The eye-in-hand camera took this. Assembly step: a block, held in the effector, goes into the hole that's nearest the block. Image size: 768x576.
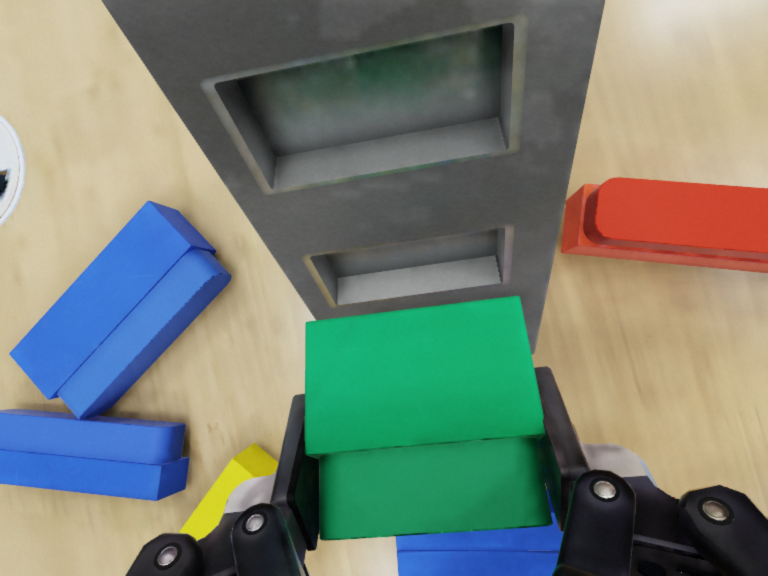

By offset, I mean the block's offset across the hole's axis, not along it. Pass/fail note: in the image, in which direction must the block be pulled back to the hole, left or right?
Right
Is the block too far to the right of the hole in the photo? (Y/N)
N
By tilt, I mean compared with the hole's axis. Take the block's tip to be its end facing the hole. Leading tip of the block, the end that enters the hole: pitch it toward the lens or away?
Away
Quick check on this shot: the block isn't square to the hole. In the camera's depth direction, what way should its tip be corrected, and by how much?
Away from the camera, 6°
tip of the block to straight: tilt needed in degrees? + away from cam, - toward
+6°
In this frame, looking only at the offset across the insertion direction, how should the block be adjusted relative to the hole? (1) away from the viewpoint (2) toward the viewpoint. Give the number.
1
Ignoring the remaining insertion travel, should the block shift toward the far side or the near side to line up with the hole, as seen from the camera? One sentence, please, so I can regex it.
It should shift toward the far side.
